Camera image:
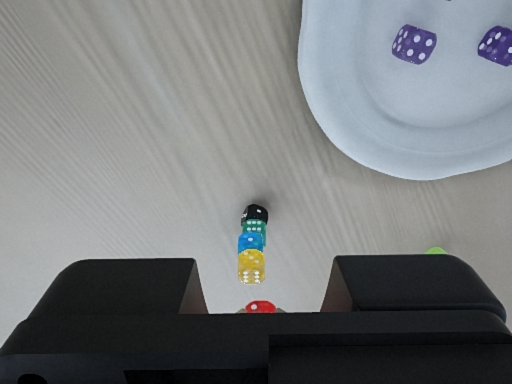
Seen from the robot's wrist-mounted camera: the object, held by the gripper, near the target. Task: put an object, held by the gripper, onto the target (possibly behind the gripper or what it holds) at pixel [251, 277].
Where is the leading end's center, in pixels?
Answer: (260, 308)
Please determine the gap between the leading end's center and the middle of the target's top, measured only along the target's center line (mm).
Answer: 19.2
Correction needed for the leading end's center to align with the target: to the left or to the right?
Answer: left
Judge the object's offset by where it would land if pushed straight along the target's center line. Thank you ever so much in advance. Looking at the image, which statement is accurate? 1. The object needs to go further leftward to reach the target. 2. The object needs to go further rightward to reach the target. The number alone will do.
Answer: 1
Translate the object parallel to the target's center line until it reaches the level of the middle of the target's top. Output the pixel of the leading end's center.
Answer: (259, 276)
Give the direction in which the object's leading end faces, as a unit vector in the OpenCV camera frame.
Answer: [-0.01, -0.61, 0.80]
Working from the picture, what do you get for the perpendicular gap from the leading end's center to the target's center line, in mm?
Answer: 4.4
